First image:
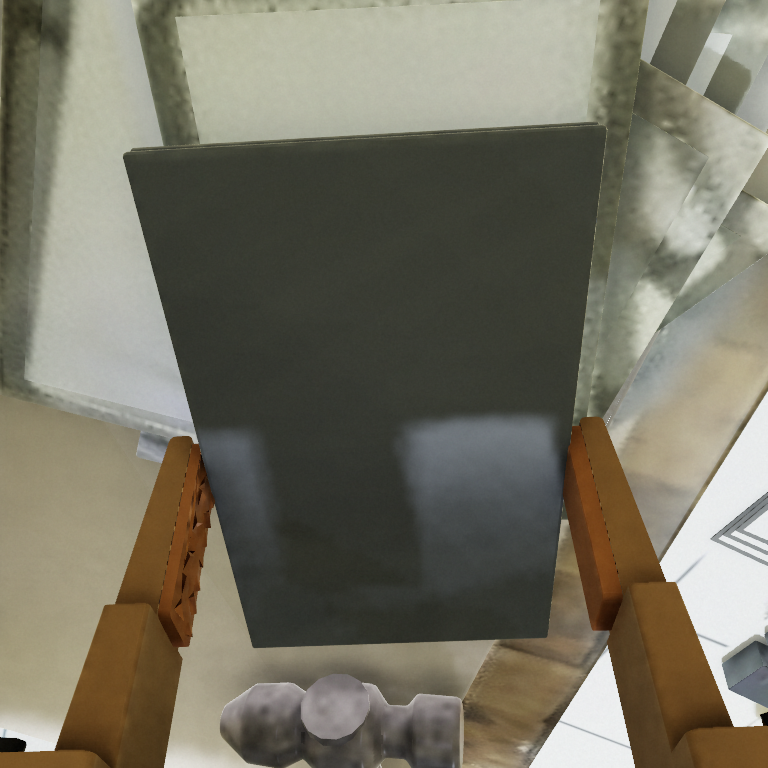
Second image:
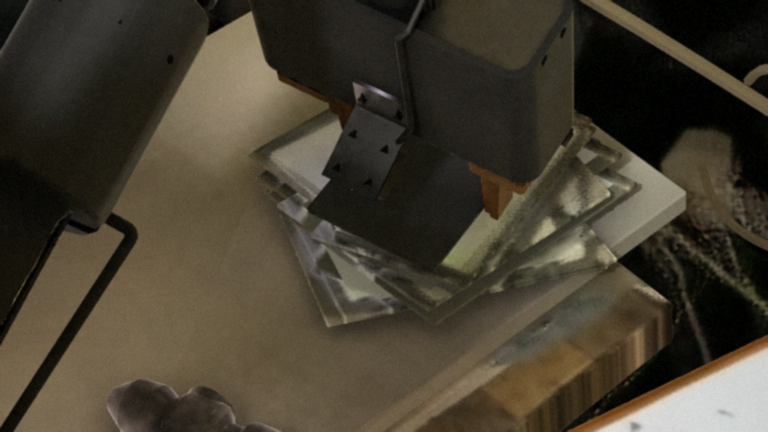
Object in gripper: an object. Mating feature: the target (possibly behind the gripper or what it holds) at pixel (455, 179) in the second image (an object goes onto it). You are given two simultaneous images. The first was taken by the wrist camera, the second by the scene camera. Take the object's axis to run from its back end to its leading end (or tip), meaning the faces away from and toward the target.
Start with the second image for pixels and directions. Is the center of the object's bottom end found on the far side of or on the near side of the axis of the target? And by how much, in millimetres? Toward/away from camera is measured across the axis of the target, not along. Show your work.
The second image: leading end at (434,161), target at (455,179)
The first image: leading end at (385,443), target at (396,305)
Let g be the gap along the axis, d the offset away from the second image's camera, and s the offset to the right in the second image
s ≈ -8.6 mm
In the second image it looks 9.1 mm out along the axis: 0.72 g + 0.69 d = 9.1
In the first image it looks 25.1 mm out along the axis: 0.49 g - 0.56 d - 0.67 s = 25.1
Solving: g = 24.9 mm, d = -12.8 mm
=> 12.8 mm to the near side
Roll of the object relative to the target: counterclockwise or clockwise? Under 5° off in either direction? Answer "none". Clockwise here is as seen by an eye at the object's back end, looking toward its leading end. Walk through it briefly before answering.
Across its leading end, its midline runs from (373,131) to (497,190)
Matched to the target, that would run from (372,132) to (498,190)
So it's rolled about 0°
=> none
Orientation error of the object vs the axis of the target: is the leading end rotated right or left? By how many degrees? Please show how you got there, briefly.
Leading end at (434,161)
10 mm back along its center line: (435,146)
If it were straight, that would be at (433,145)
The difference has a component of 2.0 px right
At about 2.19 px/mm, that's 2.0 / 2.19 = 0.9 mm
Its back end leans asin(0.9 / 10) = 5° that way, so its leading end points left
=> 5° left
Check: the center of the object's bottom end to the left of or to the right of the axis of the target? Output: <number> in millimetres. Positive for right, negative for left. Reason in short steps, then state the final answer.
Leading end at (434,161), target at (455,179)
Gap along the axis ≈ 24.9 mm
Pushed straight on, it lands at (438,199)
Its miss has a component of 18.5 px left
Scale that way ≈ 2.14 px/mm
Offset = 18.5 / 2.14 = 8.6 mm
=> -8.6
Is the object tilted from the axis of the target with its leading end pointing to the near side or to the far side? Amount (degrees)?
6° to the far side
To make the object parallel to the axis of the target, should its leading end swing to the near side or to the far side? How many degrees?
6° to the near side
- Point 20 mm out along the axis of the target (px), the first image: (382,359)
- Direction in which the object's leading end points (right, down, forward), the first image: [0.00, -0.59, 0.81]
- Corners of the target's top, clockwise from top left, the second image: (445,73), (597,125), (466,293), (309,233)
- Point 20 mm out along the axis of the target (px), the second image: (452,148)
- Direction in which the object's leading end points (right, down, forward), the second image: [-0.01, 0.64, 0.77]
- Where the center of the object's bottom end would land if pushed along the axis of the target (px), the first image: (400,370)
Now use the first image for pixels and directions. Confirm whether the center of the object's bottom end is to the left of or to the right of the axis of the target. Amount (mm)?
3.8 mm right
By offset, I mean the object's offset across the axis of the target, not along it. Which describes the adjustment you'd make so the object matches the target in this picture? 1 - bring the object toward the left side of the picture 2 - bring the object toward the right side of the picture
1
